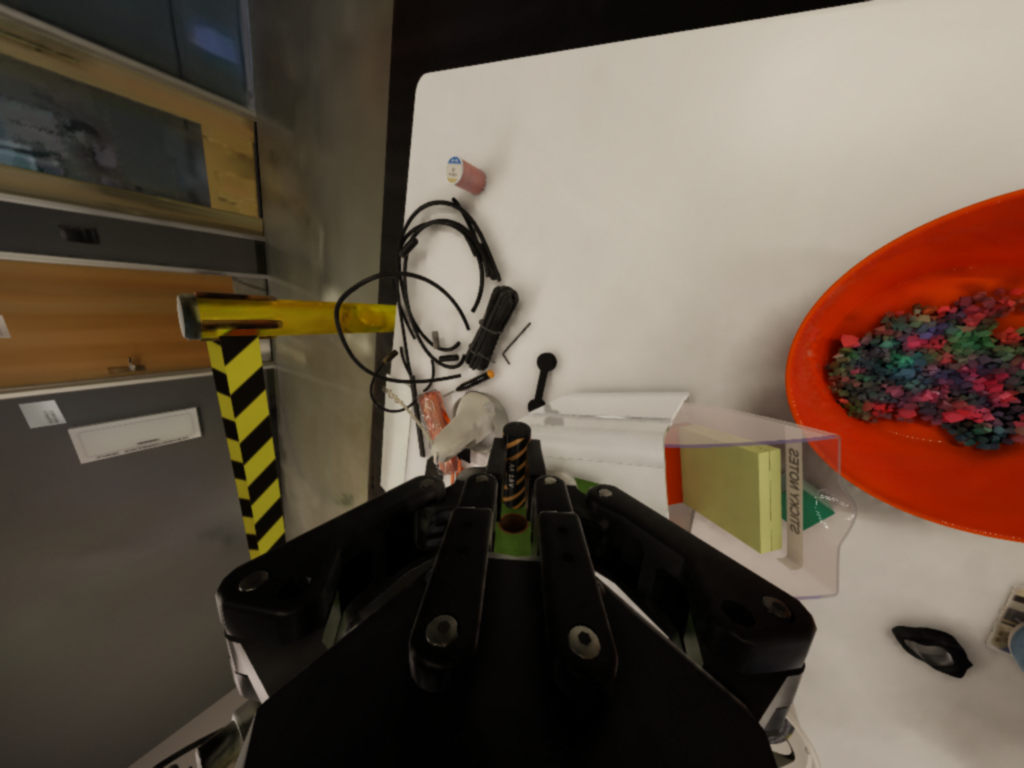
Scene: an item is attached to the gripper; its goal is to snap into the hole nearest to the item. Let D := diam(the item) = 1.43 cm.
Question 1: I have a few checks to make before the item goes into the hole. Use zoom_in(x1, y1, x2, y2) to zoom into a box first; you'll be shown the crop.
zoom_in(450, 400, 600, 550)
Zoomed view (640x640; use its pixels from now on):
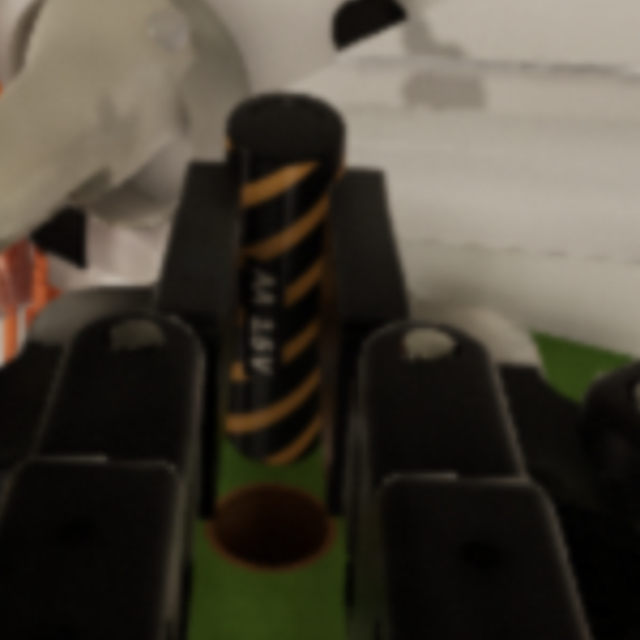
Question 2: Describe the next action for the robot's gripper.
Tilt the item's tail end 13° farther from the camera, pivoting on its leading end. Shift the item 4.1 mm closer to the camera. Then slide it straight in.
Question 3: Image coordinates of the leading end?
(274, 431)
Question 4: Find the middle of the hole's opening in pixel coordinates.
(270, 525)
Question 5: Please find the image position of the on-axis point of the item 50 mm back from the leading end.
(286, 122)
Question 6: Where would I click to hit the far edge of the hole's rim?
(271, 487)
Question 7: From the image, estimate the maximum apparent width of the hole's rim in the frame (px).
116 px
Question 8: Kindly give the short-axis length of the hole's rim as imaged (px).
79 px
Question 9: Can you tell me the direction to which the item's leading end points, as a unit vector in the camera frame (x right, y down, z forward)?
[-0.02, 0.90, 0.44]
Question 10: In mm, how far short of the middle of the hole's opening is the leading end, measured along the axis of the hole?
11.3 mm
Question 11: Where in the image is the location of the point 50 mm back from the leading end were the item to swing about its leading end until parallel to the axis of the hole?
(285, 79)
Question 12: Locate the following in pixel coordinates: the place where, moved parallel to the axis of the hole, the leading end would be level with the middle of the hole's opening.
(272, 504)
